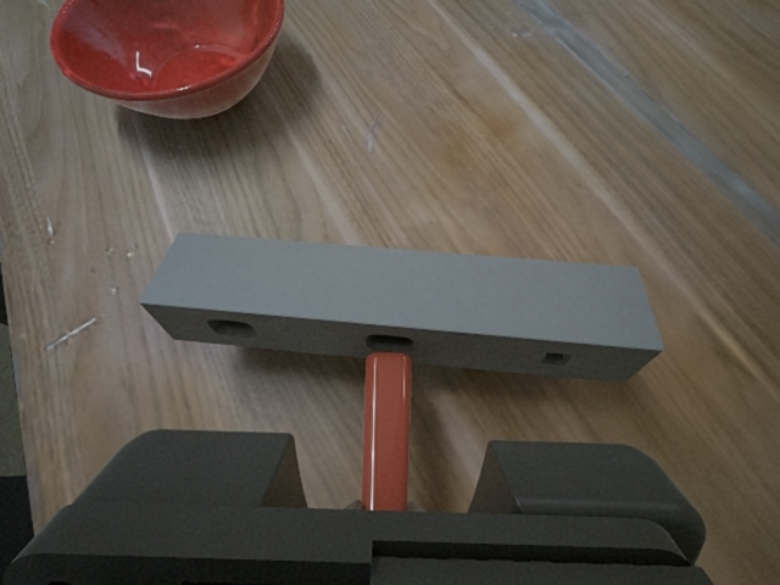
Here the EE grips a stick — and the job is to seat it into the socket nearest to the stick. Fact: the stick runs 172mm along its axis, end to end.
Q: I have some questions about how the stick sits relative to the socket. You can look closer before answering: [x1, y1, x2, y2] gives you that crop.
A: [270, 270, 510, 510]
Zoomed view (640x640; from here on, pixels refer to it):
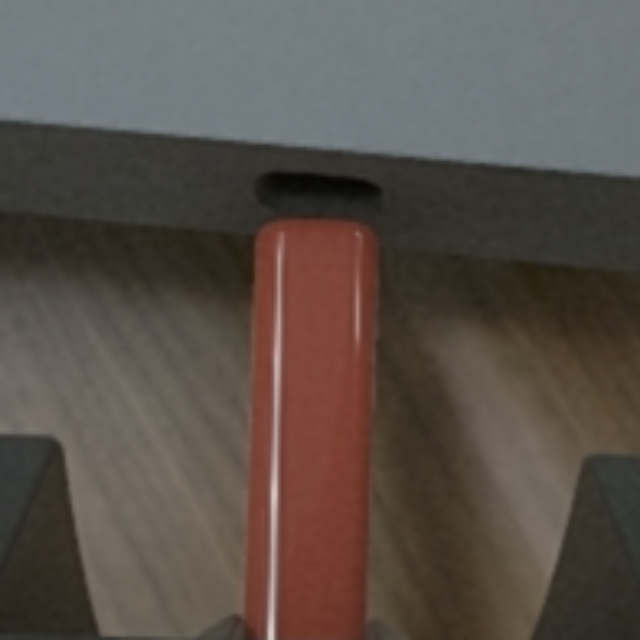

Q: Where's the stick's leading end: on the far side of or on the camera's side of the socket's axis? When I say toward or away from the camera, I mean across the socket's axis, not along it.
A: Far side

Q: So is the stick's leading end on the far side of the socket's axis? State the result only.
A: Yes

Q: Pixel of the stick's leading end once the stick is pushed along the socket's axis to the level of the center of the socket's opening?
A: (320, 207)

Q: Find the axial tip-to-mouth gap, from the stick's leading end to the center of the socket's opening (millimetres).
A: 3.8 mm

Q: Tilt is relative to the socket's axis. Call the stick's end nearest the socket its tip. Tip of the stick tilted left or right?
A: Left

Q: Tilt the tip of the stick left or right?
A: Right

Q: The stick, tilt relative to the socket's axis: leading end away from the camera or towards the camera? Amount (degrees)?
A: 0°

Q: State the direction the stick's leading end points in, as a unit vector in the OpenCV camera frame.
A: [0.03, -0.82, 0.58]

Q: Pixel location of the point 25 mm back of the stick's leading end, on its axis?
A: (313, 376)

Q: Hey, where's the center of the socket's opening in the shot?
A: (318, 195)

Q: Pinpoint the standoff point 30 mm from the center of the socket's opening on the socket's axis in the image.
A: (296, 373)
